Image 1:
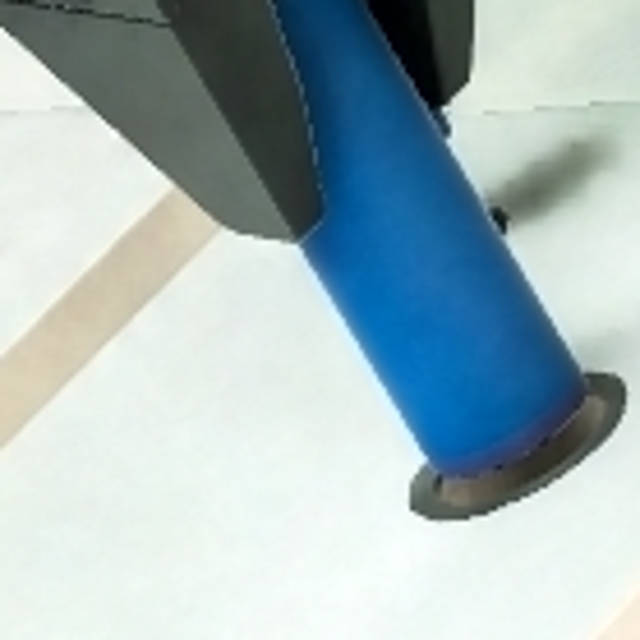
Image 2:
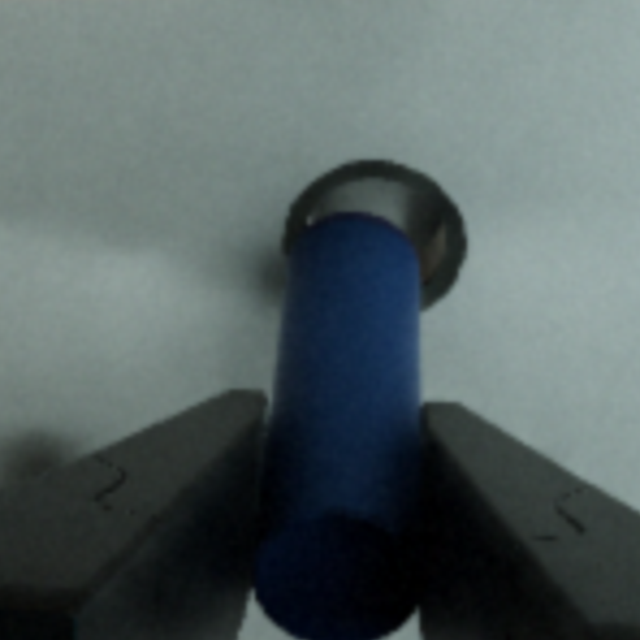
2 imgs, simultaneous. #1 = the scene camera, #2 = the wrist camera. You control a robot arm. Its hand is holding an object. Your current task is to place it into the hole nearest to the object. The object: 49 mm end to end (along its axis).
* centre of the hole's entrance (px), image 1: (519,446)
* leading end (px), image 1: (511,427)
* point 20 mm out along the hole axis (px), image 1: (412,264)
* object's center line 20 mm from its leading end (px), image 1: (404,246)
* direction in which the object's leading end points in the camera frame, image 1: [0.48, 0.79, 0.38]
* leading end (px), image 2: (352,267)
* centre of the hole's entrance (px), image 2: (374,242)
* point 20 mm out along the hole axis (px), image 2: (370,347)
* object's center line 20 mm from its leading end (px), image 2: (347,375)
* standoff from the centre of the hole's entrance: 0.2 mm
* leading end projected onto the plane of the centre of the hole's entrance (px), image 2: (352,266)
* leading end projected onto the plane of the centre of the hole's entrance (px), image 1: (512,429)
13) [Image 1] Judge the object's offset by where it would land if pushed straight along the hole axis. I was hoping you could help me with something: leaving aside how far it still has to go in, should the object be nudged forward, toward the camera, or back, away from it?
forward
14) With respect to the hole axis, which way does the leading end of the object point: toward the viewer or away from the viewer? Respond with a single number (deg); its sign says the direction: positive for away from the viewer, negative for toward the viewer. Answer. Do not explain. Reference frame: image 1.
-0.1
